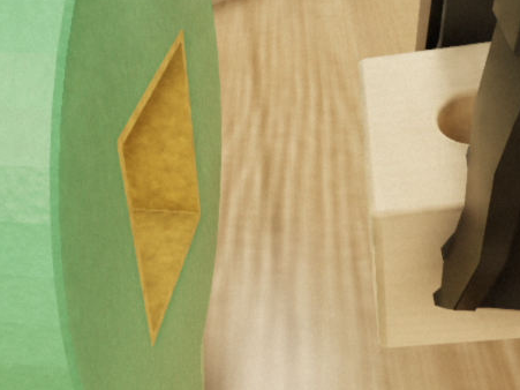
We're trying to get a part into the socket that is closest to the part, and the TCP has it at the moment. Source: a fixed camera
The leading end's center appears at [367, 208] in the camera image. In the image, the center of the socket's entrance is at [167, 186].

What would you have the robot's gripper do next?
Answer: Tilt the part's tail end 9.2° toward the bottom of the picture, pivoting on its leading end. Roll it 13.4° clockwise, as seen from its tail end. Shift the part 1.7 mm toward the top of the picture and 2.2 mm to the near side. Then slide it straight in.

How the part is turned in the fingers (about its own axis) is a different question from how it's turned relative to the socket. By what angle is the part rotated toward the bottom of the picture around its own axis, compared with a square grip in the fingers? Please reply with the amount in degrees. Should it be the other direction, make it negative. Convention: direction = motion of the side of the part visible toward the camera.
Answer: +13.6
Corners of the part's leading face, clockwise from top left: [355, 57], [370, 215], [378, 349], [365, 202]
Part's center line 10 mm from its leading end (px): [437, 200]
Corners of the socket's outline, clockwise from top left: [181, 40], [198, 213], [153, 333], [121, 145]
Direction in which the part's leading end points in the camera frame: [-0.98, 0.08, 0.17]
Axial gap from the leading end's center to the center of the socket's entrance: 29.9 mm
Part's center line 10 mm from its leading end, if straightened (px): [437, 211]
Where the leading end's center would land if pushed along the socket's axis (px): [170, 197]
